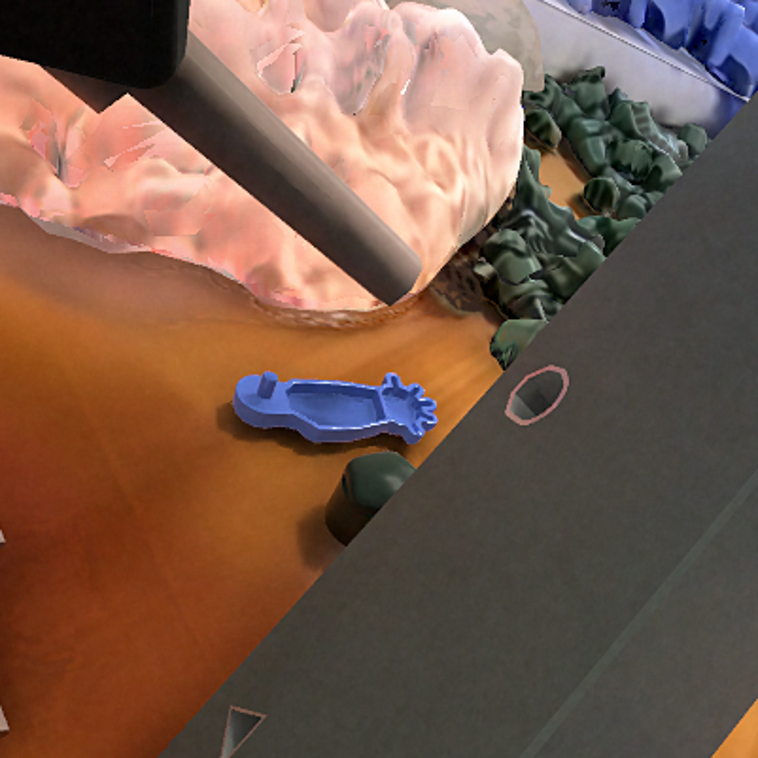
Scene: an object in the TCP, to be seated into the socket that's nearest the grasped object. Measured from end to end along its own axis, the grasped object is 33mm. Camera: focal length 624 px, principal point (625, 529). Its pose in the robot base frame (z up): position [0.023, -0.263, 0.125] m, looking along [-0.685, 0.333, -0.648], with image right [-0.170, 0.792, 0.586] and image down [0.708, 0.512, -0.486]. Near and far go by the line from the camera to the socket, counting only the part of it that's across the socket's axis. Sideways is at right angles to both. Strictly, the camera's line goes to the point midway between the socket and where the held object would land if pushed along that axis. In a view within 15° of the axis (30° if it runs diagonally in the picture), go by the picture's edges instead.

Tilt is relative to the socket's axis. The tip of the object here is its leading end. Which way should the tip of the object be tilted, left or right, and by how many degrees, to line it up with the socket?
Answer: Left, 5 degrees
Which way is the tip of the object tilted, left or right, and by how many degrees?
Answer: Right, 5 degrees
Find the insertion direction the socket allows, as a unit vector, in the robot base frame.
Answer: [-0.24, 0.86, -0.45]
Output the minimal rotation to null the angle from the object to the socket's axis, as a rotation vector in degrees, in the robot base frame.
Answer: [-1, -3, -6]
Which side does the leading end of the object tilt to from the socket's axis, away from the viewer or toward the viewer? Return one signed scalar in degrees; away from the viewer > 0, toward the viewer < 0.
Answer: 6
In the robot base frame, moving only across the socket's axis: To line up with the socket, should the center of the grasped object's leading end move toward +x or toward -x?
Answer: -x
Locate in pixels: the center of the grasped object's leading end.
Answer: (398, 280)
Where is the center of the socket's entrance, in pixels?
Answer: (536, 394)
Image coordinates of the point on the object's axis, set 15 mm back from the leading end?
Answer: (259, 154)
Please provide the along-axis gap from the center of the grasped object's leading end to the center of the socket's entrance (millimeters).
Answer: 20.9
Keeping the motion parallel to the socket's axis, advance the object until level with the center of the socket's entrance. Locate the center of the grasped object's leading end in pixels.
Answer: (520, 410)
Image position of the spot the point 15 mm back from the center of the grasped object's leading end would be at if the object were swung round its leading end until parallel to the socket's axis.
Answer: (268, 140)
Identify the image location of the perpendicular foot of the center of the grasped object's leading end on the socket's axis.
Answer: (419, 260)
